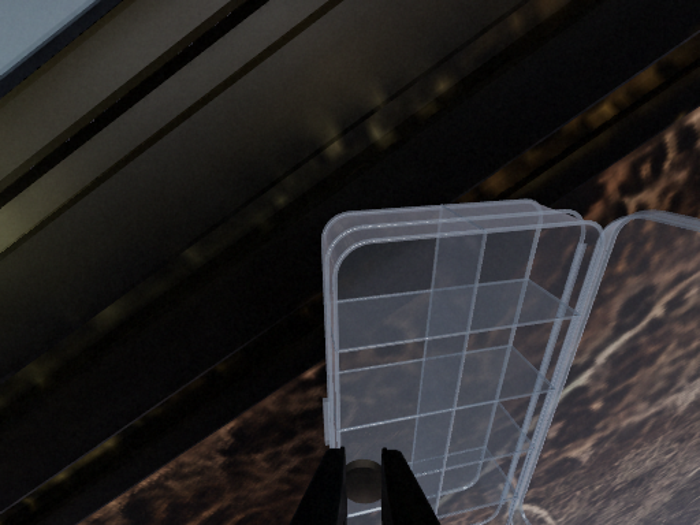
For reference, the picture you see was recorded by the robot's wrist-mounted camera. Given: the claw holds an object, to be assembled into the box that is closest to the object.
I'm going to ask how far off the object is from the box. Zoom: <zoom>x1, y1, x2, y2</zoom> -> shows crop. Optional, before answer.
<zoom>210, 195, 540, 525</zoom>
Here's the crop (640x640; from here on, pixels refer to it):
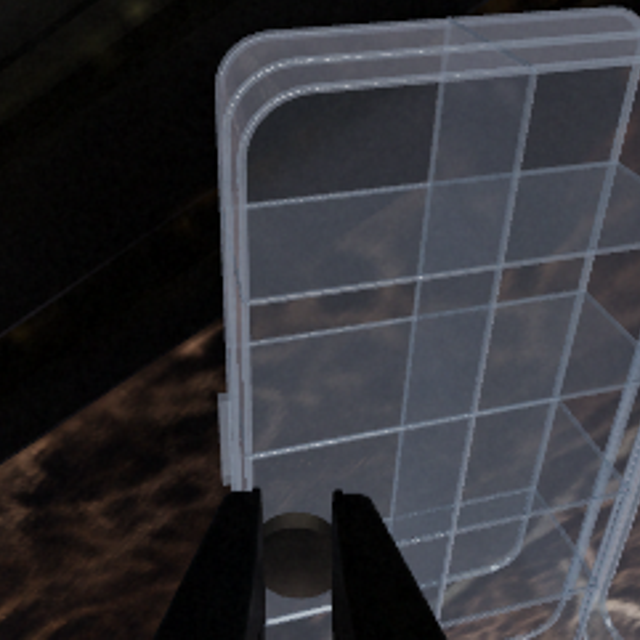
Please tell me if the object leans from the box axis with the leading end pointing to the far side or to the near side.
Far side
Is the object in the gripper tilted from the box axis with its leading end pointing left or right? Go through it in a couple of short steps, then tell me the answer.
Leading end at [298, 540]
10 mm back along its center line: [297, 611]
If it were straight, that would be at [318, 617]
The difference has a component of 18.1 px left
At about 8.31 px/mm, that's 18.1 / 8.31 = 2.2 mm
Its back end leans asin(2.2 / 10) = 13° that way, so its leading end points right
Answer: Right
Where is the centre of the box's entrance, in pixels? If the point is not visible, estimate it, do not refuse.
[359, 498]
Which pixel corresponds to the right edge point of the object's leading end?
[341, 532]
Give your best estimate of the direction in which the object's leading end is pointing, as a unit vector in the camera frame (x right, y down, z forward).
[0.05, -0.29, 0.96]
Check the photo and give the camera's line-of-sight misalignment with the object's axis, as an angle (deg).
48°
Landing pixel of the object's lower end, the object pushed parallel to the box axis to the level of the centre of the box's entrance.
[294, 525]
